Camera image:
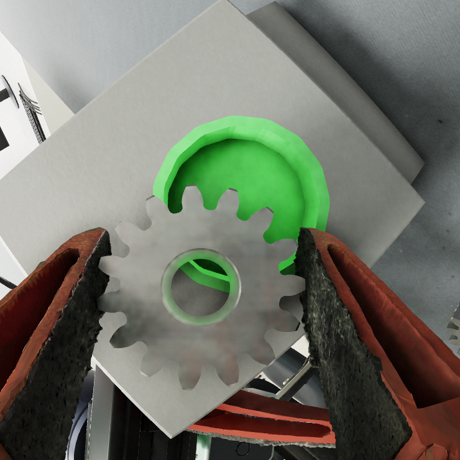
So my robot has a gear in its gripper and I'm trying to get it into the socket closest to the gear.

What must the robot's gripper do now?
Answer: Tilt the gear's tail end 8° down in the image, pivoting on its leading end. Shift the gear 11.6 mm right and 22.2 mm up in the image. Then guide it straight in.
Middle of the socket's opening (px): [242, 203]
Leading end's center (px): [200, 287]
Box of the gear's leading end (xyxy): [119, 208, 282, 366]
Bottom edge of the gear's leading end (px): [200, 367]
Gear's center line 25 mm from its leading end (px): [200, 287]
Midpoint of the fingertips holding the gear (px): [203, 266]
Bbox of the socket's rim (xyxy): [163, 126, 319, 282]
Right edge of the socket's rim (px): [319, 200]
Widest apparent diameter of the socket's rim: 156 px
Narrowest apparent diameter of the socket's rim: 155 px

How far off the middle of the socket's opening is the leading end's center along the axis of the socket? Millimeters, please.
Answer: Hard to tell from nearly end-on: probably 0 to 9 mm. A look from the side would help.
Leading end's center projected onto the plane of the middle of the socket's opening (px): [200, 285]
